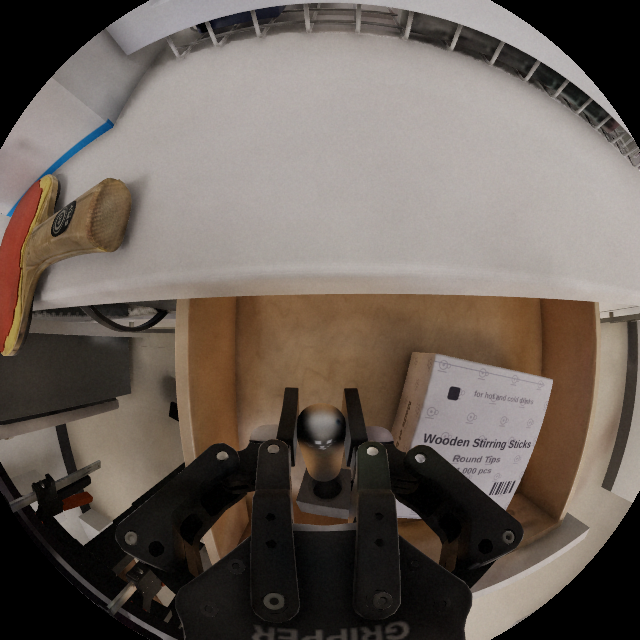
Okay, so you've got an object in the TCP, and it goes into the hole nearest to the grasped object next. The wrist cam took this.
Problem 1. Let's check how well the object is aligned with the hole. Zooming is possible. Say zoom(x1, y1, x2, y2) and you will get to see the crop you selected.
zoom(240, 370, 400, 530)
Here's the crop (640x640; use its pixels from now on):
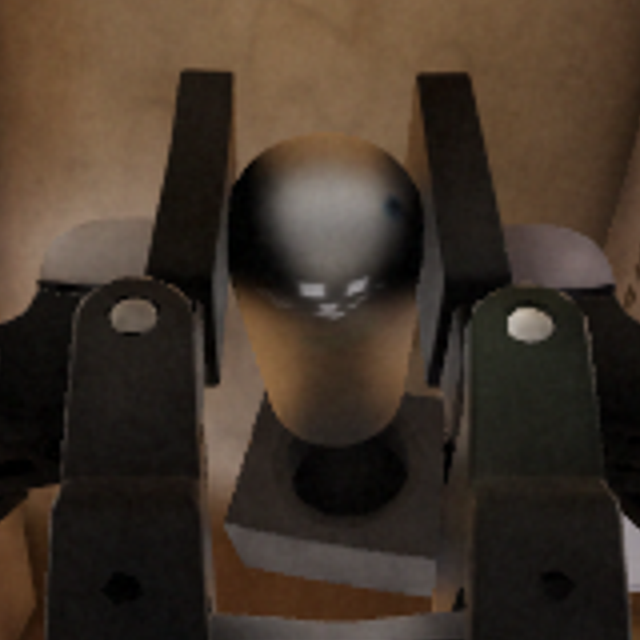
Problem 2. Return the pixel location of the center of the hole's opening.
[347, 462]
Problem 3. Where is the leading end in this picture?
[335, 386]
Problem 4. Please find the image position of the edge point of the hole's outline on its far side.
[339, 410]
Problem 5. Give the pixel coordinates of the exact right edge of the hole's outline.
[409, 453]
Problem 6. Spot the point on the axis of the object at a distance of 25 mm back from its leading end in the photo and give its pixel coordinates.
[333, 352]
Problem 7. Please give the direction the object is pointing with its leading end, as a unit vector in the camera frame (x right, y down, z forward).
[0.03, 0.74, 0.67]
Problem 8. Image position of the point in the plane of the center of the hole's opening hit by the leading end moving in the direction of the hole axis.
[344, 446]
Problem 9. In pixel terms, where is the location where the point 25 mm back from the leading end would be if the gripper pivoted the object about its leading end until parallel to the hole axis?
[327, 325]
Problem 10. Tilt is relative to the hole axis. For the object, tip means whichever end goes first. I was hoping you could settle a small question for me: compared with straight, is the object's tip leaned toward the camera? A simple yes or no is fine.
No
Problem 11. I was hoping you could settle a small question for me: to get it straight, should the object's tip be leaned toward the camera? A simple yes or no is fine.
Yes
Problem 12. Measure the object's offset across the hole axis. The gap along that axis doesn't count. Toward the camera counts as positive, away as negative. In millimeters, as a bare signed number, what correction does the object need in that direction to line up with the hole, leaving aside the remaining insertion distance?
4
